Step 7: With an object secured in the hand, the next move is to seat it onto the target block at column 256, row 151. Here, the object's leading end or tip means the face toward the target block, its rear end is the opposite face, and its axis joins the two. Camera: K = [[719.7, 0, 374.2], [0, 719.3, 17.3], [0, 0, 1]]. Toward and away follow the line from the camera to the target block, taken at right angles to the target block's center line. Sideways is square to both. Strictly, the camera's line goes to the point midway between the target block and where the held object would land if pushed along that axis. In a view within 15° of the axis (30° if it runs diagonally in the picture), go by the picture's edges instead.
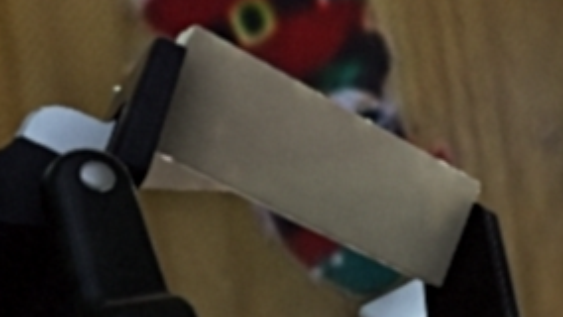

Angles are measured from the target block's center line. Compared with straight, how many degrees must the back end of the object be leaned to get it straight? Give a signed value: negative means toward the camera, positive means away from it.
+6°
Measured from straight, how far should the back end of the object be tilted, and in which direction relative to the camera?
6°, away from the camera
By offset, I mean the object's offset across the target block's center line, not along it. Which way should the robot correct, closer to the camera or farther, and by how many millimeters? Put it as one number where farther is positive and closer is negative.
+10 mm
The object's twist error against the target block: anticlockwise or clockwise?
The twist error is clockwise.
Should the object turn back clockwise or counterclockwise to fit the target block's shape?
counterclockwise
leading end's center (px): [302, 161]
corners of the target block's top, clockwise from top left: [130, 97], [373, 119], [363, 197], [115, 189]
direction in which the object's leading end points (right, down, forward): [-0.44, 0.14, 0.89]
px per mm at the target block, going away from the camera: 3.2
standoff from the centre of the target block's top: 52 mm
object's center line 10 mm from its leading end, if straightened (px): [320, 170]
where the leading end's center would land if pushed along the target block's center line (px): [232, 127]
